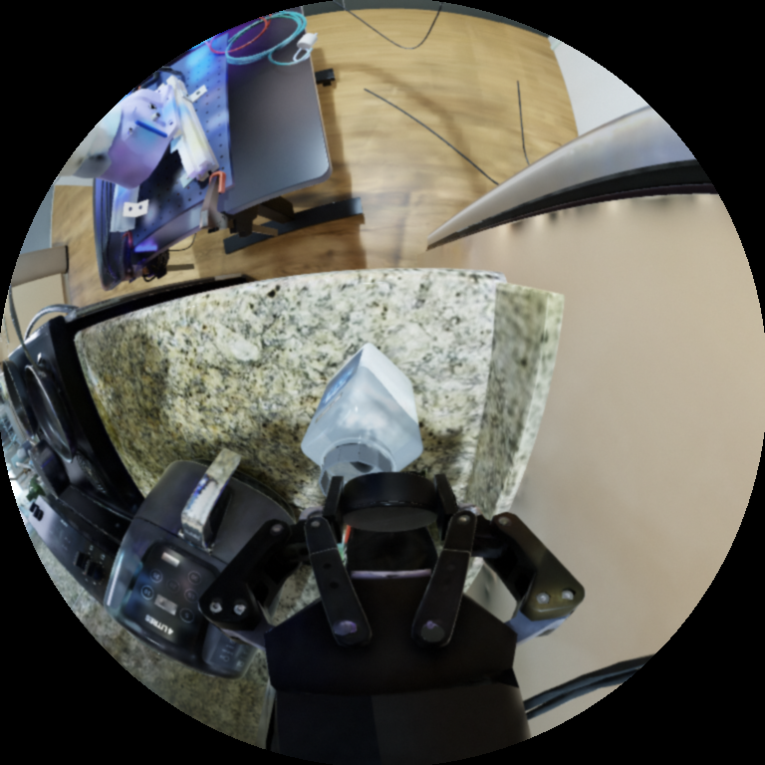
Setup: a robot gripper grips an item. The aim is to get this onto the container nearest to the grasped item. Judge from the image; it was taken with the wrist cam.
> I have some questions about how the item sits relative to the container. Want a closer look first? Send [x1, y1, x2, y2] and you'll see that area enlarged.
[260, 360, 500, 600]
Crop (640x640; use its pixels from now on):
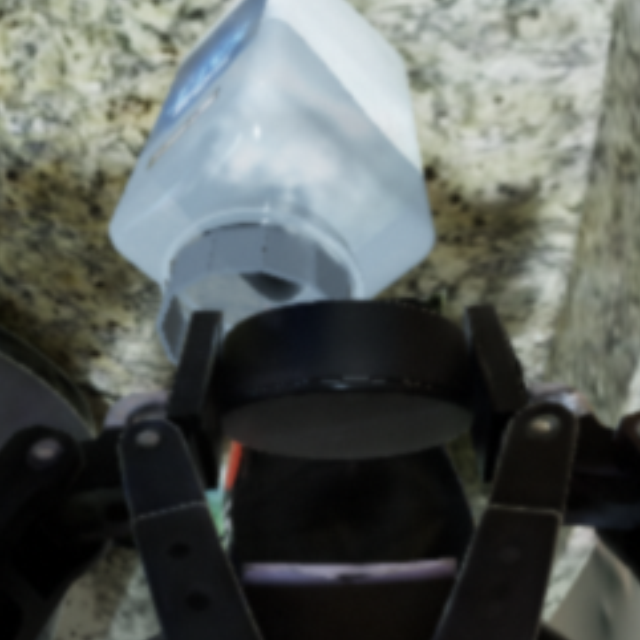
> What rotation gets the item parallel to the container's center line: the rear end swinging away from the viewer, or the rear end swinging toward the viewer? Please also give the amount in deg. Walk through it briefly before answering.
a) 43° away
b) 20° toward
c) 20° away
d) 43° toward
If it were straight, the item would be seen about 48° from end-on
It's seen about 68° from end-on
Its rear end leans 68 - 48 = 20° away from the viewer, so its leading end points toward the viewer
Final answer: b
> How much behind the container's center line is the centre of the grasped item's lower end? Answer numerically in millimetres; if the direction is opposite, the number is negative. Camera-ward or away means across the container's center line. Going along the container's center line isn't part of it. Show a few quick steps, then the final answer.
Leading end at (345, 351), container at (254, 340)
Gap along the axis ≈ 12.2 mm
Pushed straight on, it lands at (344, 313)
Its miss has a component of 32.4 px toward the viewer
Scale that way ≈ 2.79 px/mm
Offset = 32.4 / 2.79 = 11.6 mm
Final answer: -11.6
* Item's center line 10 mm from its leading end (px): (345, 392)
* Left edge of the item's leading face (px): (220, 347)
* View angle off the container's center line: 48°
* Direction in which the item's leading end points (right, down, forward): [0.00, -0.70, 0.72]
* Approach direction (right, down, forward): [0.02, -0.42, 0.91]
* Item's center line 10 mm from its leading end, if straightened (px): (345, 385)
